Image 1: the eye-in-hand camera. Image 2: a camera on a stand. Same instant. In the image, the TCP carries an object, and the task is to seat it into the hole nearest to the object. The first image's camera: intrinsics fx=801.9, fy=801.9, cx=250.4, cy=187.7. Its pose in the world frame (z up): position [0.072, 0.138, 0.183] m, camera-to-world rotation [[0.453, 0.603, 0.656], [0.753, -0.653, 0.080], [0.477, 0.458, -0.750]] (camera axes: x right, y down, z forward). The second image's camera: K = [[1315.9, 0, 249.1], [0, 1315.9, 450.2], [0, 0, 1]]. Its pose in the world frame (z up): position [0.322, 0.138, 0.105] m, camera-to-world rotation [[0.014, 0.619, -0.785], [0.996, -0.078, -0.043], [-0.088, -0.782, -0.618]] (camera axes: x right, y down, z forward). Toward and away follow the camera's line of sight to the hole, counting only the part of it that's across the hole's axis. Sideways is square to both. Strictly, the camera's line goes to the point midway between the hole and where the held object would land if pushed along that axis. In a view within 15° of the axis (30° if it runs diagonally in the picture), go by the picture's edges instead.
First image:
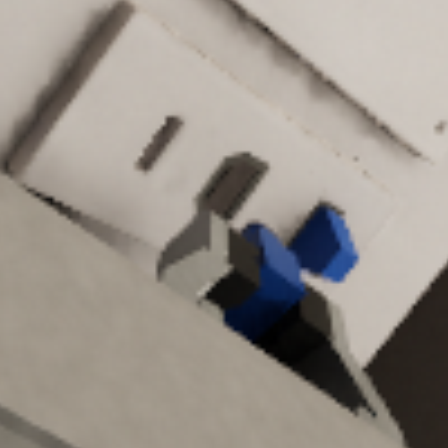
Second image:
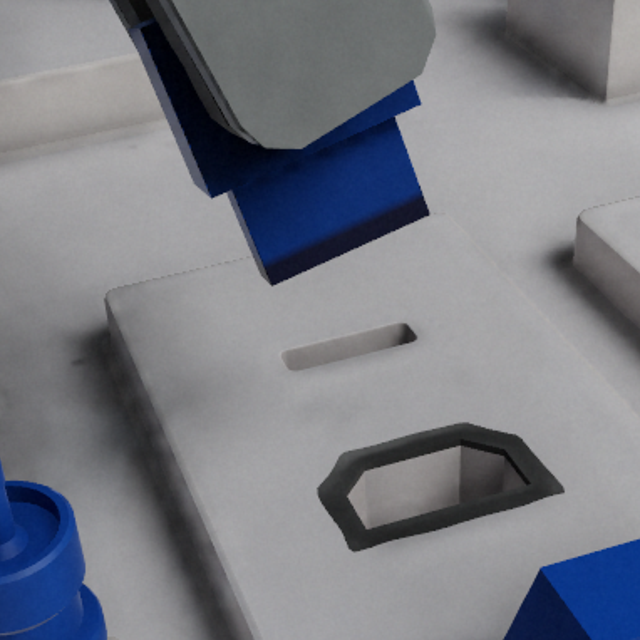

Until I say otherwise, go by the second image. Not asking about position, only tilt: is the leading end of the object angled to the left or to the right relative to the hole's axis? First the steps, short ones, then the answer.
Leading end at (341, 243)
10 mm back along its center line: (303, 147)
If it were straight, that would be at (336, 148)
The difference has a component of 34.1 px to the left
At about 10.71 px/mm, that's 34.1 / 10.71 = 3.2 mm
Its tail end leans asin(3.2 / 10) = 19° that way, so its leading end points to the right
Answer: right

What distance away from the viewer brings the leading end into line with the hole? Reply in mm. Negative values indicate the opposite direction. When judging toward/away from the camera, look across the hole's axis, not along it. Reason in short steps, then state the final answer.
The second image: leading end at (341, 243), hole at (431, 478)
The first image: leading end at (243, 247), hole at (228, 189)
Let g be the gap along the axis, d the offset away from the second image's camera, and s the offset to the right in the second image
s ≈ -8.5 mm
In the second image it looks 22.7 mm out along the axis: 0.77 g + 0.64 d + 0.03 s = 22.7
In the first image it looks 12.8 mm out along the axis: 0.65 g - 0.75 d + 0.13 s = 12.8
Solving: g = 26.3 mm, d = 4.2 mm
Answer: -4.2

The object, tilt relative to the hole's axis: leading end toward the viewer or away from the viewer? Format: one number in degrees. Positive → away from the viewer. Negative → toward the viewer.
-15

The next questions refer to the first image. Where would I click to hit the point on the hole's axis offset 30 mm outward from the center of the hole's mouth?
(283, 244)

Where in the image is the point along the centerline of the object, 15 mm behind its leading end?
(248, 281)

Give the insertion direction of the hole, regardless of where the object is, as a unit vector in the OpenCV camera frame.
[-0.48, -0.46, 0.75]

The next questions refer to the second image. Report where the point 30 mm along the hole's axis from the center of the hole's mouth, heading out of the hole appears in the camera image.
(431, 227)

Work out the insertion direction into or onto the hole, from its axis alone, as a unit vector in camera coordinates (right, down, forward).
[0.09, 0.78, 0.62]

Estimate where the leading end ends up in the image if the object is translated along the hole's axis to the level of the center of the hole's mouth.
(352, 455)

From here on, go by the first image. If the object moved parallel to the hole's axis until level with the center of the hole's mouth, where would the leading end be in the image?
(197, 197)

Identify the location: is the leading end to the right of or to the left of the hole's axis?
left

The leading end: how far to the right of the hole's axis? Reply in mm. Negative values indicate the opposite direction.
-7.8
